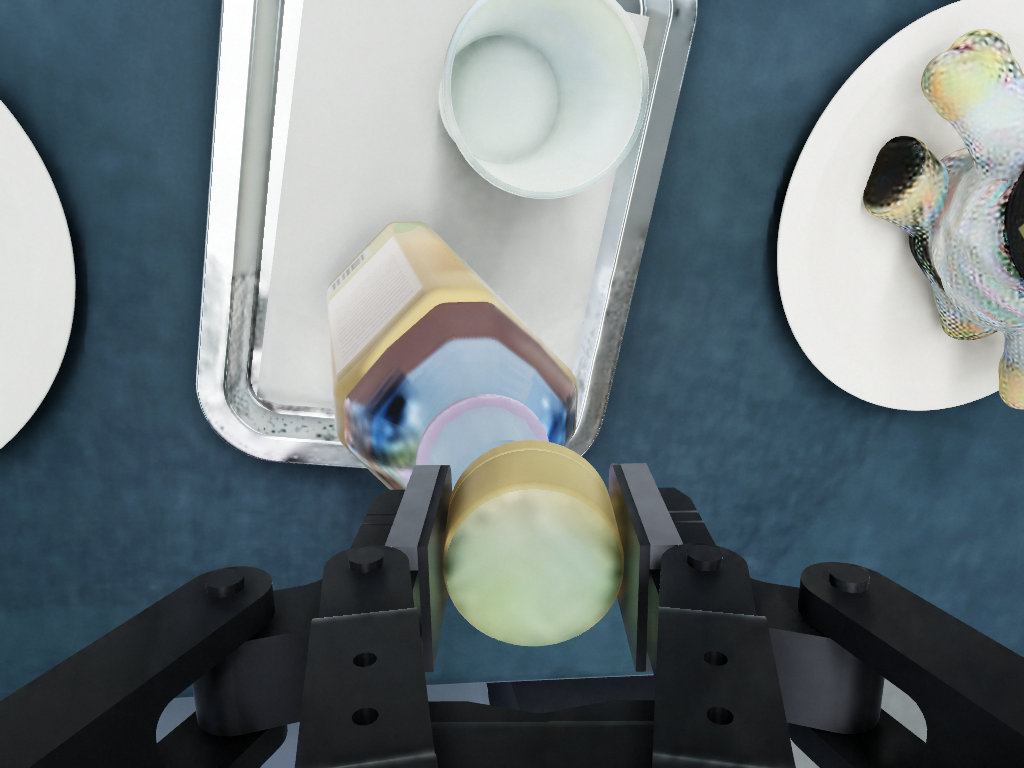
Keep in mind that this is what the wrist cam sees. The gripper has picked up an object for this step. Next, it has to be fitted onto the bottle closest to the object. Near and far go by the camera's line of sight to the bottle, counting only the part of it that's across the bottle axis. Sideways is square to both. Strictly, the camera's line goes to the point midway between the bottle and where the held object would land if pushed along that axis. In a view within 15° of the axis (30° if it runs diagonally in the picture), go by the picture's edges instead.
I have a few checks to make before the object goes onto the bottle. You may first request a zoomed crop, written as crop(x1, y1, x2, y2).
crop(310, 250, 680, 620)
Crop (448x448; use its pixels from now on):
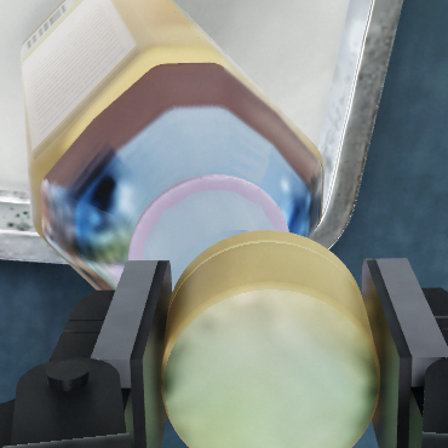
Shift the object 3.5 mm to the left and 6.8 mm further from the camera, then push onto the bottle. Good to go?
Not yet. Swing the object's rear end 11 deg to the right and 7 deg further from the camera, pivoting on its leading end. Then make that move, and slide it straight on.
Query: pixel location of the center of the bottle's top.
(231, 296)
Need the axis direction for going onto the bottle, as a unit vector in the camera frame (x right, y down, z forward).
[-0.22, -0.31, 0.93]
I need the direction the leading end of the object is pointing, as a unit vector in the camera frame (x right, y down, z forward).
[0.00, -0.29, 0.96]
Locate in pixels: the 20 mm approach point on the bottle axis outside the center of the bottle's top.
(255, 348)
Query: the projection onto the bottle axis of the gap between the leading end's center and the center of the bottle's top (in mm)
25.1 mm
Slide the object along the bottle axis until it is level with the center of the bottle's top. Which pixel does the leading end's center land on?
(234, 259)
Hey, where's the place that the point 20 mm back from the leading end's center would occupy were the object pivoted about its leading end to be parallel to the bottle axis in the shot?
(299, 386)
